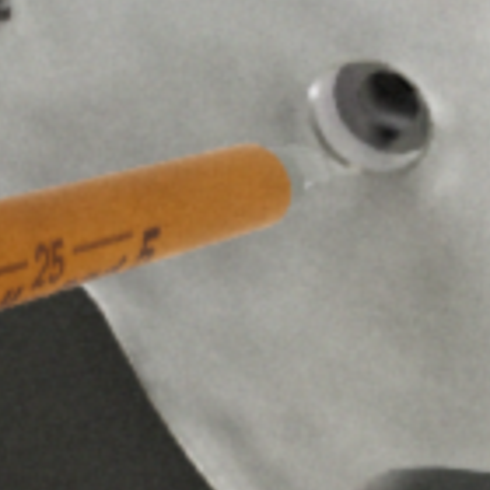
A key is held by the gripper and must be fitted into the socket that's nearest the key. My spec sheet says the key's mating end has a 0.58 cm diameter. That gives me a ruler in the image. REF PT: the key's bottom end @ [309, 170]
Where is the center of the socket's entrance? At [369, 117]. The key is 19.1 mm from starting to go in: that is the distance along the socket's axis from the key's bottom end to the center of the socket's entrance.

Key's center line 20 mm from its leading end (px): [206, 197]
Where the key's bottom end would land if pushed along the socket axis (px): [369, 115]
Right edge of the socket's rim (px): [427, 129]

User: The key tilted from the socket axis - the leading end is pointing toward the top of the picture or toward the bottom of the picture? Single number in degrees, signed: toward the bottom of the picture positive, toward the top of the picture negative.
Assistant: 9

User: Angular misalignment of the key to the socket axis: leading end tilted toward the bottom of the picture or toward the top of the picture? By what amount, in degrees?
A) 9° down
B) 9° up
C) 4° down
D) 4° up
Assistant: A
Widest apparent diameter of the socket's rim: 122 px
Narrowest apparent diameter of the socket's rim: 100 px

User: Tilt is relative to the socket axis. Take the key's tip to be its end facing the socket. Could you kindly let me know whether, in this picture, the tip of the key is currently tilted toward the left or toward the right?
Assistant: The tip is tilted toward the right.

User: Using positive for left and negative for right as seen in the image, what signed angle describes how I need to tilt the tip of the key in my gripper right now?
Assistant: 8°
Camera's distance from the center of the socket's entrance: 19.4 cm
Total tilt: 11°
